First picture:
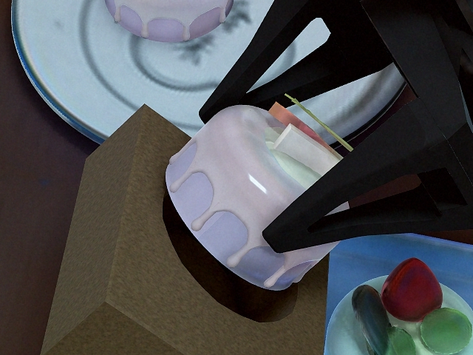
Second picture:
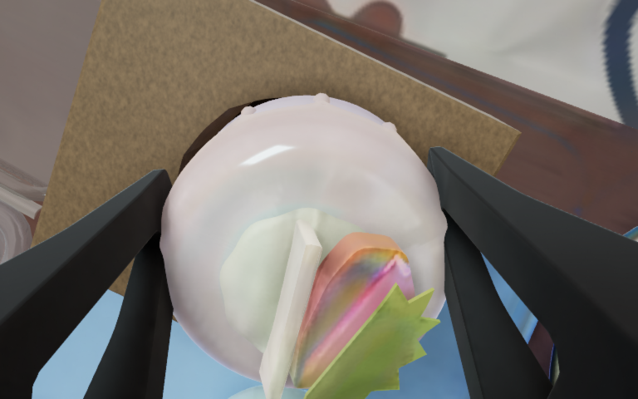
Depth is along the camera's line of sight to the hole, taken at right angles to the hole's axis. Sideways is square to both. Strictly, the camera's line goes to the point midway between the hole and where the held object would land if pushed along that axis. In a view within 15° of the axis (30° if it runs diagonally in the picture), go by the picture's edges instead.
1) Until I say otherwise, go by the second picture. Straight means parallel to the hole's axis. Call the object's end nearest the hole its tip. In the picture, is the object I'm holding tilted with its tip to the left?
Yes

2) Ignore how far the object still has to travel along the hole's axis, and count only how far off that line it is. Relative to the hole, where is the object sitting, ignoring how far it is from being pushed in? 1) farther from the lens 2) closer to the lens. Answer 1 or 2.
2

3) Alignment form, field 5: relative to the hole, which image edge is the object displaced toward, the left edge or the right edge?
Right edge

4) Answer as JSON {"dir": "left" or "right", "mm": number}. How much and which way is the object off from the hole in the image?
{"dir": "right", "mm": 5.3}

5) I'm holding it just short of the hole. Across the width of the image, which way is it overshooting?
To the right.
